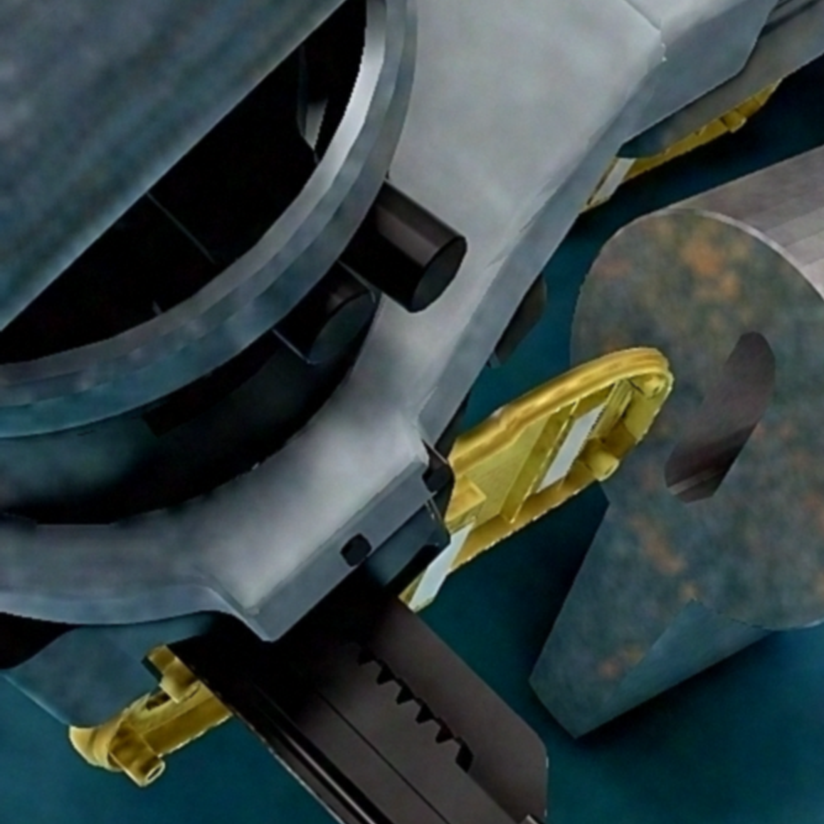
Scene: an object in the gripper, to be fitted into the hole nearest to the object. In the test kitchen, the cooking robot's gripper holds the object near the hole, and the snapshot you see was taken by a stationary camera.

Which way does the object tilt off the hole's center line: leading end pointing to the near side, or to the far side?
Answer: Far side
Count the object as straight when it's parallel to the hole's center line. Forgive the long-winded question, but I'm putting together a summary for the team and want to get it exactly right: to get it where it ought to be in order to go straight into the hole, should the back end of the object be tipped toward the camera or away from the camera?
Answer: Away
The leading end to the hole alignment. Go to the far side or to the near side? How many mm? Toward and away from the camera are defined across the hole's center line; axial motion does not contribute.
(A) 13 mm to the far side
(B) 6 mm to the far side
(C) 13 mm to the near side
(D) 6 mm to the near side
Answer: B
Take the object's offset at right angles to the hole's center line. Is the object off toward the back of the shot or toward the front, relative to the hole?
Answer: Toward the front
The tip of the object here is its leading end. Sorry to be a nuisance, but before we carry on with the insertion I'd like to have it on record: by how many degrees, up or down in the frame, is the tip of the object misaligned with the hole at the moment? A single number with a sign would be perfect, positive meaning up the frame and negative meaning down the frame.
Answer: +5.5°
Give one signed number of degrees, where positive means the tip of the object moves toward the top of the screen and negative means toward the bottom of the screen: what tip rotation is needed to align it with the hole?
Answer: -5.5
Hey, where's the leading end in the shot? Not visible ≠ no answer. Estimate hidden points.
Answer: (648, 395)
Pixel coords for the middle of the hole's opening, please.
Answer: (722, 424)
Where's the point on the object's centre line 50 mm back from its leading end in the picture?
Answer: (393, 552)
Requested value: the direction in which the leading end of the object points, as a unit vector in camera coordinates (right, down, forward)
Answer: [0.63, -0.42, 0.66]
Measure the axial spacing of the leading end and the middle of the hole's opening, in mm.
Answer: 15 mm
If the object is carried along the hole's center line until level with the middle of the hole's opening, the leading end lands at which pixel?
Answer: (725, 361)
